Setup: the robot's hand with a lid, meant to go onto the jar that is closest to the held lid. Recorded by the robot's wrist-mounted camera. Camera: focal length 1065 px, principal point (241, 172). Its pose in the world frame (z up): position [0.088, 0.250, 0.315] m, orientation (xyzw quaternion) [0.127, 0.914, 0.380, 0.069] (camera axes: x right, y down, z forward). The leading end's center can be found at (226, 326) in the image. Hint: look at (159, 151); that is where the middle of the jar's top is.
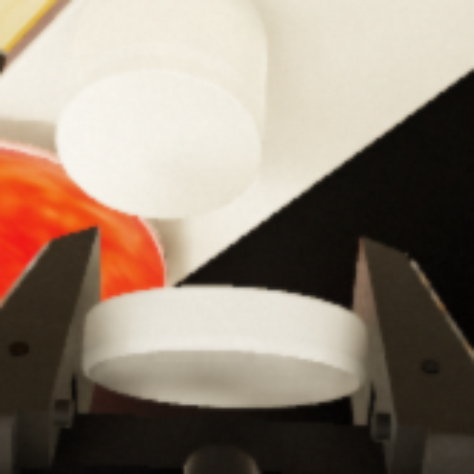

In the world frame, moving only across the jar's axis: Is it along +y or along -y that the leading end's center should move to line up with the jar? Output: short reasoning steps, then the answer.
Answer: Move right ≈ -14.2 mm, along [-0.93, 0.37, 0.00]
Move to the far side ≈ 3.6 mm, along [0.37, 0.93, 0.00]
y: -14.2 × 0.37 + 3.6 × 0.93 = -1.9 mm
Answer: -y
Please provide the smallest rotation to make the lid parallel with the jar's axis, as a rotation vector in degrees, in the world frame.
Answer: [21, -7, 0]
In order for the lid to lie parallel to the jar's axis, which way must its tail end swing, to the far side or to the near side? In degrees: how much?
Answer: Near side, 22°
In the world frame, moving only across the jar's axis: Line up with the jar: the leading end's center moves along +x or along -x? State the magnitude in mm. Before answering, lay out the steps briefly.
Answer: Move right ≈ -14.2 mm, along [-0.93, 0.37, 0.00]
Move to the far side ≈ 3.6 mm, along [0.37, 0.93, 0.00]
x: -14.2 × -0.93 + 3.6 × 0.37 = 14.5 mm
Answer: +x, 14.5 mm
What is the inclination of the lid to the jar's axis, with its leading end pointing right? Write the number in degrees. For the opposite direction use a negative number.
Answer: -1
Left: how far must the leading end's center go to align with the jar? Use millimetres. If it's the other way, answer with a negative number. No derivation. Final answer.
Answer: 14.2
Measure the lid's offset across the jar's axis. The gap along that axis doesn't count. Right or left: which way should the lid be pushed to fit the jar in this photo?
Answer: It should be pushed to the left.
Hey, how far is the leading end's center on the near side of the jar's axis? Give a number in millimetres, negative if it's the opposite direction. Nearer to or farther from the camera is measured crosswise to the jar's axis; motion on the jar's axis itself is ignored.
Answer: 3.6
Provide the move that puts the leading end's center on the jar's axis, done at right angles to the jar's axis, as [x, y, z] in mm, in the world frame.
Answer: [14.5, -1.9, 0.0]
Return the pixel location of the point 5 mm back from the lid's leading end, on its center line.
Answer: (224, 357)
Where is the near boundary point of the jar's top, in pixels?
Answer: (163, 71)
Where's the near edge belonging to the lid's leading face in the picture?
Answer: (237, 286)
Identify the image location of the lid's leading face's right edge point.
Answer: (365, 334)
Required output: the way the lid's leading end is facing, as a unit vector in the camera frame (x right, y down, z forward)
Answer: [0.04, -0.92, 0.39]
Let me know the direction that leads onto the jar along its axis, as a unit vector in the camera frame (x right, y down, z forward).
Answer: [0.03, -0.71, 0.70]
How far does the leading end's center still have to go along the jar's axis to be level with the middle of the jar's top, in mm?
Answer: 42.3 mm
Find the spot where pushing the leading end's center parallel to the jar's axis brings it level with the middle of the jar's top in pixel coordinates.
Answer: (235, 143)
